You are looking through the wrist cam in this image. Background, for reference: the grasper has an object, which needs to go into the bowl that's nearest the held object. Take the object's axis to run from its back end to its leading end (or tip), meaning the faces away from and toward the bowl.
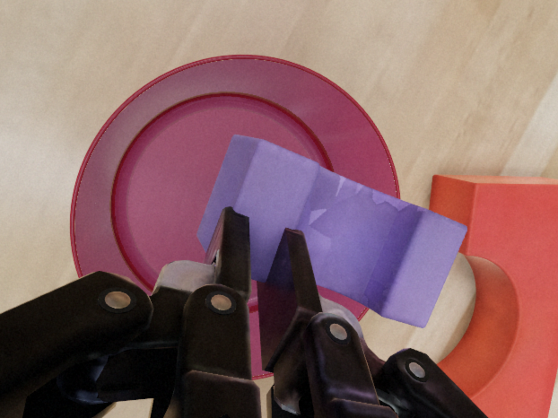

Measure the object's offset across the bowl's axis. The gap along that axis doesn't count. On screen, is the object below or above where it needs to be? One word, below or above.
above
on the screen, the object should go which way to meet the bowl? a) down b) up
a
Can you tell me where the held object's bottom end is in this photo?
[310, 220]
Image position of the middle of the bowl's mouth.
[256, 231]
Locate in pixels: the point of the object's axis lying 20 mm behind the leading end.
[330, 232]
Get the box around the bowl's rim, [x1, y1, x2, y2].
[75, 58, 398, 379]
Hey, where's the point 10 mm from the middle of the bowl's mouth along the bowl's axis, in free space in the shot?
[263, 238]
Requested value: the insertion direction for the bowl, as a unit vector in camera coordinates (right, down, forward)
[-0.37, -0.25, 0.90]
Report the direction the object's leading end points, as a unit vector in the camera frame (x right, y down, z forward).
[-0.35, -0.24, 0.90]
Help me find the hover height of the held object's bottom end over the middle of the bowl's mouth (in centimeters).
0.1
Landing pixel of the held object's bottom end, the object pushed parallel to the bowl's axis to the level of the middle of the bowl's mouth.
[309, 219]
